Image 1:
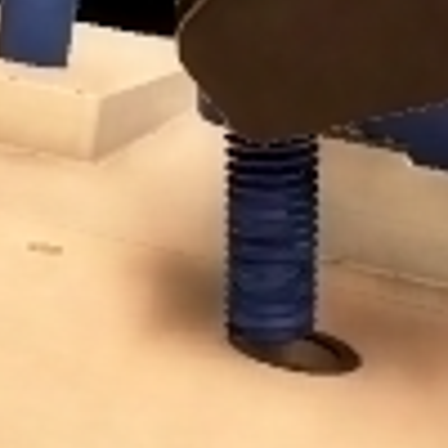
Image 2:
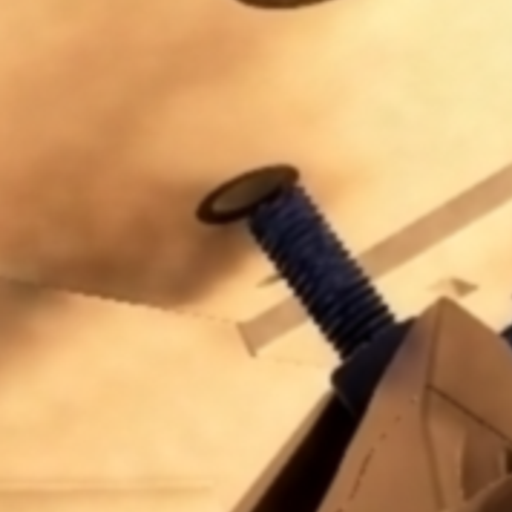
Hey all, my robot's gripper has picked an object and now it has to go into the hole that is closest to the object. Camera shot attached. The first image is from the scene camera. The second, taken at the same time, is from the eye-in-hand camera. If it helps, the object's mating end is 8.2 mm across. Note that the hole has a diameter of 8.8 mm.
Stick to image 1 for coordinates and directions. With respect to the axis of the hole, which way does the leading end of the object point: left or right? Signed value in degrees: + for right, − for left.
+9
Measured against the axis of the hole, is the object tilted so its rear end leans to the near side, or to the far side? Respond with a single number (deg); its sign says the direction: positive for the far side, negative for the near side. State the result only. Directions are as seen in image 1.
-7
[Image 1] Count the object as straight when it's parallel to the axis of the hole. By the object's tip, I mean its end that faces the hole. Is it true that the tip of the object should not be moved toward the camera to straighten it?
No
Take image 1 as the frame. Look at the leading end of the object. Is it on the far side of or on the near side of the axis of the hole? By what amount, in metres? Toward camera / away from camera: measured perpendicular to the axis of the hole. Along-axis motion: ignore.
0.0013 m to the near side
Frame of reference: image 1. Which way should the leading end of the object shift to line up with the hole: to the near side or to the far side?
Far side
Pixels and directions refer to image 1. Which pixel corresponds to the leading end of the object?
(270, 327)
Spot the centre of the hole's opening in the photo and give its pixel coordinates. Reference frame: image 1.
(293, 346)
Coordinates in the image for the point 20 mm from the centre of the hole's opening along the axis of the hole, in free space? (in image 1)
(337, 137)
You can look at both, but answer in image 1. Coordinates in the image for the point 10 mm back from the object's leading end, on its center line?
(272, 224)
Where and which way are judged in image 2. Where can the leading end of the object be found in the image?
(274, 205)
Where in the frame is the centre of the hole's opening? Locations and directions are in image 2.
(248, 195)
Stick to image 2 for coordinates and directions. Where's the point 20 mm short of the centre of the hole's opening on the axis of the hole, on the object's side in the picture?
(319, 350)
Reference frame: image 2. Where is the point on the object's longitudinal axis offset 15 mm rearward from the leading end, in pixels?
(348, 312)
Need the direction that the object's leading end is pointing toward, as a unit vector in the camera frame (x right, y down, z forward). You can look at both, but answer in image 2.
[-0.57, -0.80, 0.16]
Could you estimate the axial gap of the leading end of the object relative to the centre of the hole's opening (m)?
0.0018
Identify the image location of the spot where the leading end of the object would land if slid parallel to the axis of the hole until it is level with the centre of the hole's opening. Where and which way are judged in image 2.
(267, 192)
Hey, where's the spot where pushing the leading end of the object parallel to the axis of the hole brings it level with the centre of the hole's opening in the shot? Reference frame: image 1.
(266, 346)
